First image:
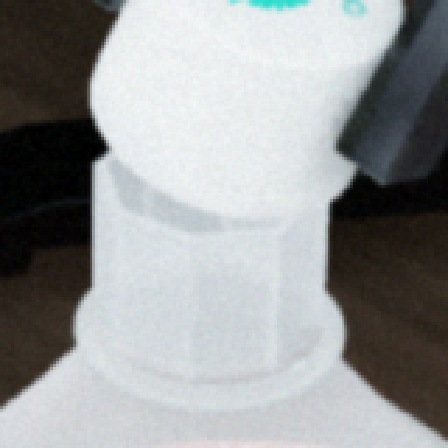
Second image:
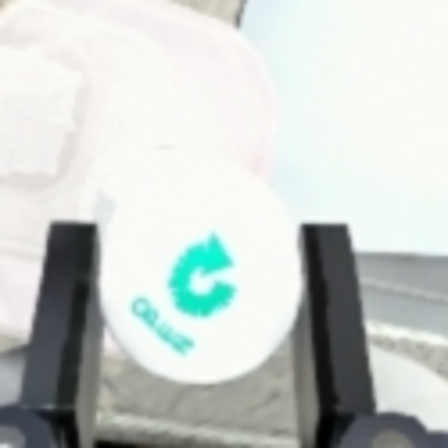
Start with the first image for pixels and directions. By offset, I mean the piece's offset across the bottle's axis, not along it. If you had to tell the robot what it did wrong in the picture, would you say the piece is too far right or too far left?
I'd say it's too far right.
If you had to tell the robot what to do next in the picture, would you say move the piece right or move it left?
I'd say move it left.
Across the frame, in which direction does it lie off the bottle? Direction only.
right
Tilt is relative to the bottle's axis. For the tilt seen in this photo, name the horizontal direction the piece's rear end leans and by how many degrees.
Right, 14.0°
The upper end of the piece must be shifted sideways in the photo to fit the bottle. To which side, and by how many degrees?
Left, 14.0°
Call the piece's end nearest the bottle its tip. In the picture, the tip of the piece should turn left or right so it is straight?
right
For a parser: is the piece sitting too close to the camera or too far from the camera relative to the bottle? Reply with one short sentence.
It is too far from the camera.
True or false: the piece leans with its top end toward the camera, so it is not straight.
True
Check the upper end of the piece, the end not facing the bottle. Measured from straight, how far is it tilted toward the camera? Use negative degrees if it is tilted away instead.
9.0°
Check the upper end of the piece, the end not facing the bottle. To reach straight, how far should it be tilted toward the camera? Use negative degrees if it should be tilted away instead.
-9.0°
